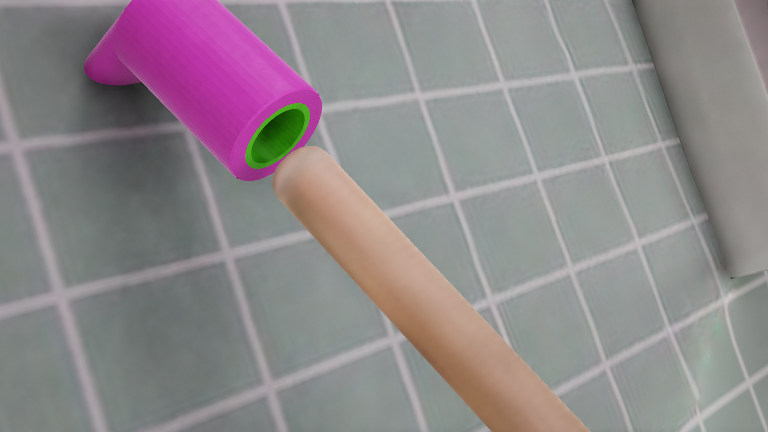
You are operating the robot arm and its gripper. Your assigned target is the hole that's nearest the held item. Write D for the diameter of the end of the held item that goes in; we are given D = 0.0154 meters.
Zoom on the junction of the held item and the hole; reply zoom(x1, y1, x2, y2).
zoom(140, 0, 440, 300)
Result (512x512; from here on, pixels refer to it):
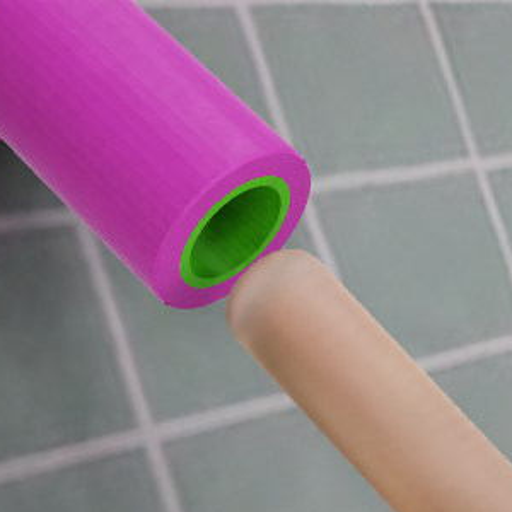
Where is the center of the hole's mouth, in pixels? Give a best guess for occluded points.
(236, 233)
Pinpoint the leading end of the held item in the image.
(257, 277)
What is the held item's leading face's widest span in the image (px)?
98 px
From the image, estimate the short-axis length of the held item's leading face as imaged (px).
34 px
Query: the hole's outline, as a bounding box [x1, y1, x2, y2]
[189, 185, 280, 278]
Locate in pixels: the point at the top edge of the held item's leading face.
(293, 243)
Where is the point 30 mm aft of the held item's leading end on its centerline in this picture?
(405, 436)
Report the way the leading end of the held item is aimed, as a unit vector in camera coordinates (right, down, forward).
[-0.67, -0.71, 0.23]
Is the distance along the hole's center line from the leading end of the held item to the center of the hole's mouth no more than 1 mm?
No
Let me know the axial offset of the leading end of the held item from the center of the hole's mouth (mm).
7 mm
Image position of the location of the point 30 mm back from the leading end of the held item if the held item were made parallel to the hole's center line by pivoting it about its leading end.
(408, 425)
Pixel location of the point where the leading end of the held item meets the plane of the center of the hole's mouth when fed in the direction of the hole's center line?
(223, 244)
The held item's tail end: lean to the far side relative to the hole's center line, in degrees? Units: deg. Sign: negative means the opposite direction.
6
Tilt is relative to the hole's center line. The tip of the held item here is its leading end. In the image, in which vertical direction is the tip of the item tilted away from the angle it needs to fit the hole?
Up
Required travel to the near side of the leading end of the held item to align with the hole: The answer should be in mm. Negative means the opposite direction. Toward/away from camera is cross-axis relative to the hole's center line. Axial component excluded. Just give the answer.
0
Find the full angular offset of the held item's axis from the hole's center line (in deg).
6°
